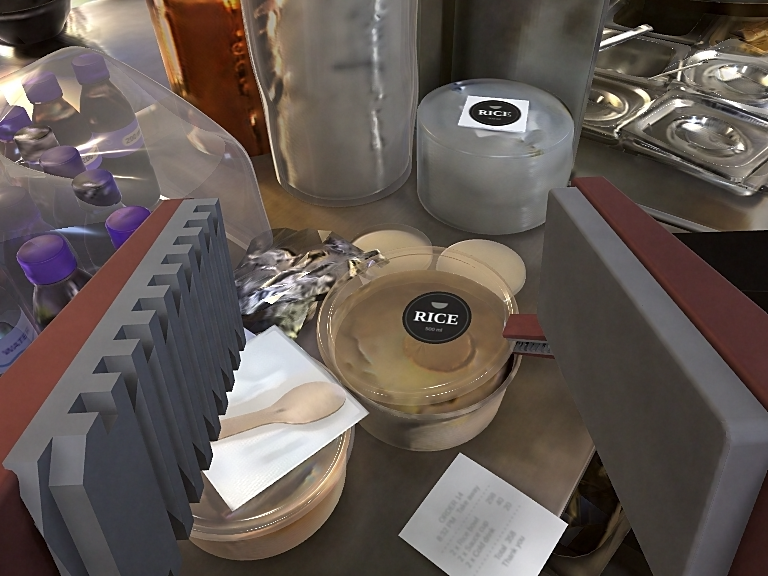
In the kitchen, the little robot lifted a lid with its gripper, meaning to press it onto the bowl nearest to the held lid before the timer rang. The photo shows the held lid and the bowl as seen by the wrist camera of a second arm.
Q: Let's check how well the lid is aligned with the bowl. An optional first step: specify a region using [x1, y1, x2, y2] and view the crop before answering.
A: [190, 120, 590, 520]
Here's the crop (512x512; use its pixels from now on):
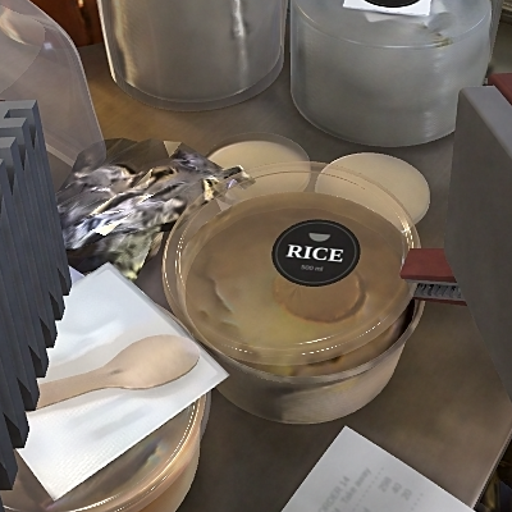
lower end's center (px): (289, 254)
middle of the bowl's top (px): (299, 274)
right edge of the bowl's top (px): (425, 278)
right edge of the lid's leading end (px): (421, 249)
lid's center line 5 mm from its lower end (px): (288, 248)
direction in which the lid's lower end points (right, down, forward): [0.12, 0.69, 0.72]
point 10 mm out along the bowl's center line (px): (299, 263)
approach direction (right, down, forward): [0.03, 0.71, 0.70]
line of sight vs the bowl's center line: 41°
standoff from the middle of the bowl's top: 10 mm
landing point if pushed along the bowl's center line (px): (289, 266)
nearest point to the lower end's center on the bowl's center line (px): (300, 262)

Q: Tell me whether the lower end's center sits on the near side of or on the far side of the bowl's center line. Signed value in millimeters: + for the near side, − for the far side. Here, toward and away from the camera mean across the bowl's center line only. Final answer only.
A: -6

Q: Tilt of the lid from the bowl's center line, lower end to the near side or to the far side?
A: far side

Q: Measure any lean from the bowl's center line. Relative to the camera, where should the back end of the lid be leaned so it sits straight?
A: Away from the camera

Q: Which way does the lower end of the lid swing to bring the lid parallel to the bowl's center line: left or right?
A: left

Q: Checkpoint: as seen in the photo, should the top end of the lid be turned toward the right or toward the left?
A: right
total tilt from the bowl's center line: 6°
